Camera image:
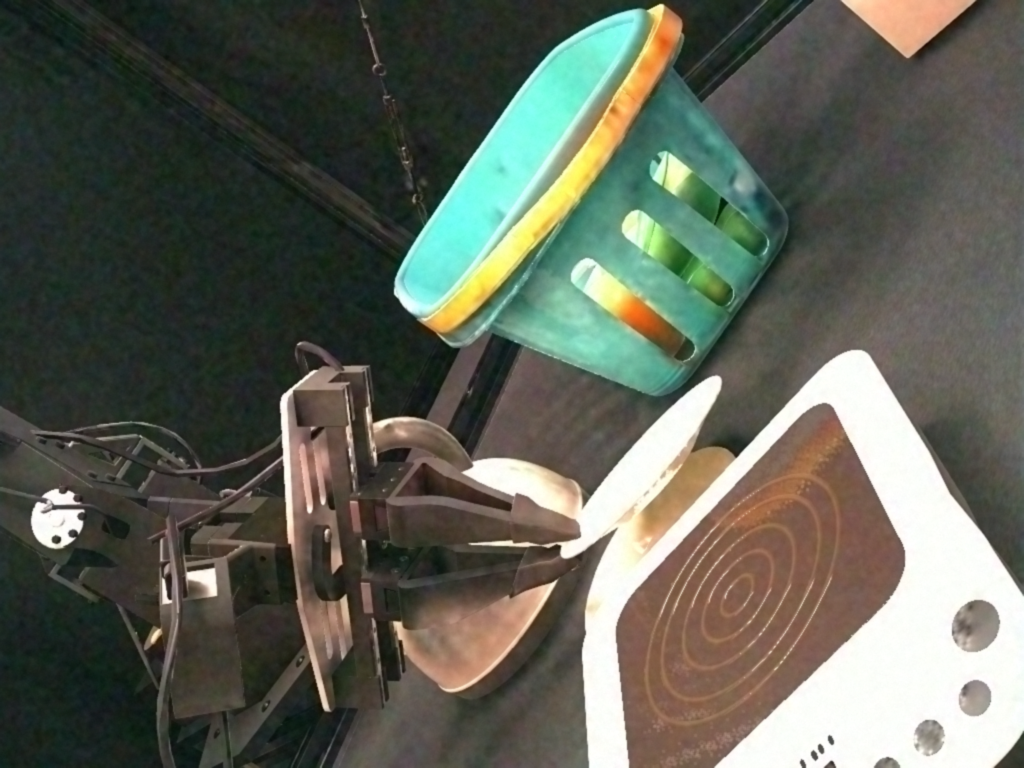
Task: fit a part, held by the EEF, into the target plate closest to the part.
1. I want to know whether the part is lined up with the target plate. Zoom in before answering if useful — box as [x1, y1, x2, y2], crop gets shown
[430, 260, 880, 710]
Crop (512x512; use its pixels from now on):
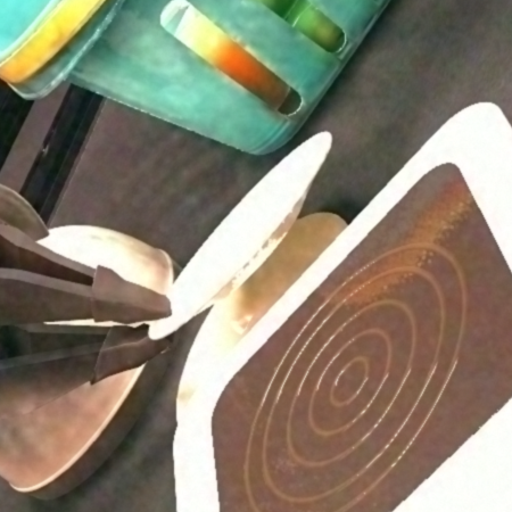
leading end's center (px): [257, 250]
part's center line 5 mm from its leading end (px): [246, 241]
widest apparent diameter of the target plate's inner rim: 252 px
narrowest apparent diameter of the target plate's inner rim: 101 px
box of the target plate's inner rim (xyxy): [181, 219, 343, 435]
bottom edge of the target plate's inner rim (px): [188, 430]
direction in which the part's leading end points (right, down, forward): [0.75, 0.66, 0.04]
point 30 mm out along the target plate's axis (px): [194, 282]
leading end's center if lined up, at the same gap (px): [224, 302]
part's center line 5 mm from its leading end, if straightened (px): [246, 243]
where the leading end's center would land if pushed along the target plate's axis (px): [292, 274]
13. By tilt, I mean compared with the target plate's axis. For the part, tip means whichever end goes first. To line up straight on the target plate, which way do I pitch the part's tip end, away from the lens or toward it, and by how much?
Away from the lens, 12°
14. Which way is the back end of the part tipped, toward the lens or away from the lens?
Away from the lens
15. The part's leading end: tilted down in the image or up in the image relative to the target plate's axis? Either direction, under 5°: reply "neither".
down
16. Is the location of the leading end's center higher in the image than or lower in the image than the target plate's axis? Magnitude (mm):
22.1 mm higher
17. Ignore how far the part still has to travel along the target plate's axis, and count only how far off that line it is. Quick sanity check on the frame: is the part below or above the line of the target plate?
Above
